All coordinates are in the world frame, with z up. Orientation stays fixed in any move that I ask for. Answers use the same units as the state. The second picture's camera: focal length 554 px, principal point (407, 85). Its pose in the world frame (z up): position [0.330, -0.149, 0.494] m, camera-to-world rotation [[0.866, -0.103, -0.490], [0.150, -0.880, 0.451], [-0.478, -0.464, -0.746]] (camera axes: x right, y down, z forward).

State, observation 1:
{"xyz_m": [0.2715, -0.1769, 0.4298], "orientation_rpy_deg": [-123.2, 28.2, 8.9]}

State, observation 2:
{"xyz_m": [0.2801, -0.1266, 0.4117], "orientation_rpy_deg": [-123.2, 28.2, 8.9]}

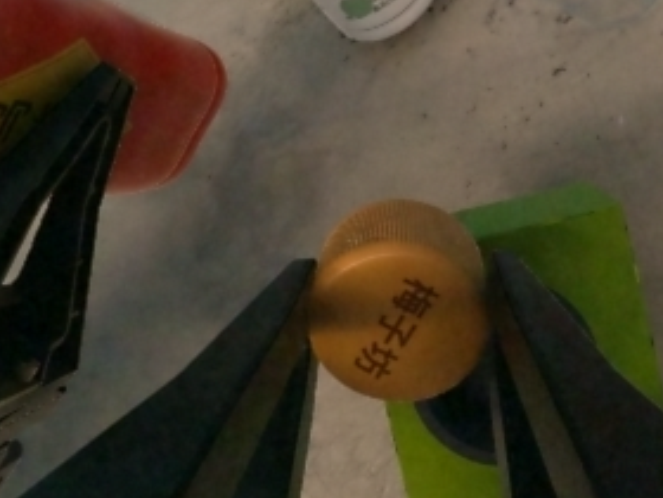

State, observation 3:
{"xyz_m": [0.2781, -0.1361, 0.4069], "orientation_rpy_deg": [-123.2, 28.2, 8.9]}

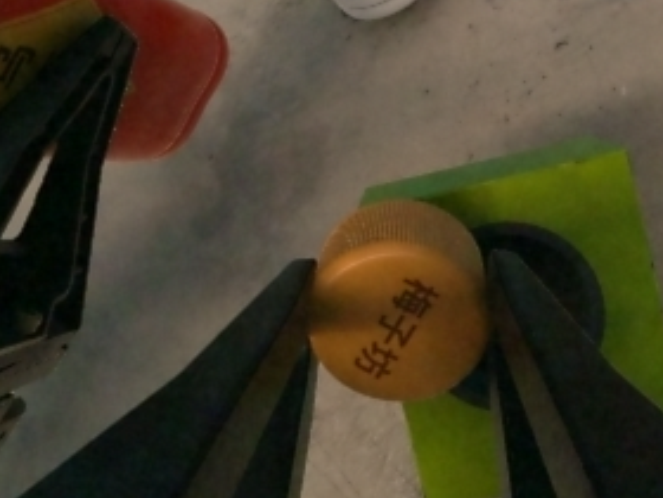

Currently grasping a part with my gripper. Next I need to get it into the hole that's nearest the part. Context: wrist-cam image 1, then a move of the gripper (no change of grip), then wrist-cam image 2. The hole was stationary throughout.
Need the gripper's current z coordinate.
0.4069 m

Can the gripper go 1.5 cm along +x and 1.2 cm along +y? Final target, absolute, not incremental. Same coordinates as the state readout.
[0.2931, -0.1241, 0.4069]
